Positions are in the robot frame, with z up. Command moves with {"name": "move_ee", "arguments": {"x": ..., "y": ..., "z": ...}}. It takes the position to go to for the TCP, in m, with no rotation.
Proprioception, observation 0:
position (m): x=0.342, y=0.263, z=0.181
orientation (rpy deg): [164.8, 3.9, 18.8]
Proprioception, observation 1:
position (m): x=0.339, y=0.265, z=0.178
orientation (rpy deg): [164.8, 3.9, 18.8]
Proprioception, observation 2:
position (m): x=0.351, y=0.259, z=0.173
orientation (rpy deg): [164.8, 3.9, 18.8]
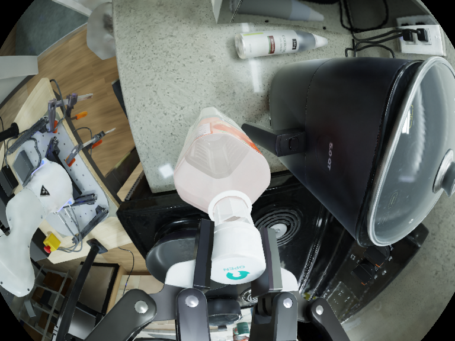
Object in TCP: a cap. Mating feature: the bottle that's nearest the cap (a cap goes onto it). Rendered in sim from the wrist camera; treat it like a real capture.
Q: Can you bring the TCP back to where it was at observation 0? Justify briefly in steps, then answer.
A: Now at x=0.351, y=0.259, z=0.173
Move by x=-0.009, y=0.004, z=0.008
x: 0.351 - 0.009 = 0.342
y: 0.259 + 0.004 = 0.263
z: 0.173 + 0.008 = 0.181
Answer: {"name": "move_ee", "arguments": {"x": 0.342, "y": 0.263, "z": 0.181}}
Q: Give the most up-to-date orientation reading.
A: [164.8, 3.9, 18.8]
